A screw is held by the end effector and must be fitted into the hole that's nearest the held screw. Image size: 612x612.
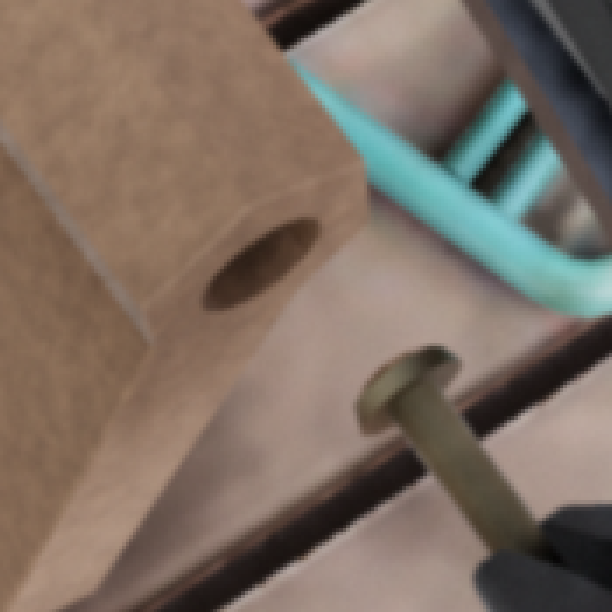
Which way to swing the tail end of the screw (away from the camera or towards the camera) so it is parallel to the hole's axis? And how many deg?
Towards, 1°
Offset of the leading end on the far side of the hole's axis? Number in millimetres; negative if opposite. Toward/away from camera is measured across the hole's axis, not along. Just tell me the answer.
-3
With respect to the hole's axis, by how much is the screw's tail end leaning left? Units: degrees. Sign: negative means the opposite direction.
1
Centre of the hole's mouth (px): (261,265)
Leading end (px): (391,370)
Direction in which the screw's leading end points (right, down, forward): [-0.58, -0.79, 0.21]
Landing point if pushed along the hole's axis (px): (287,233)
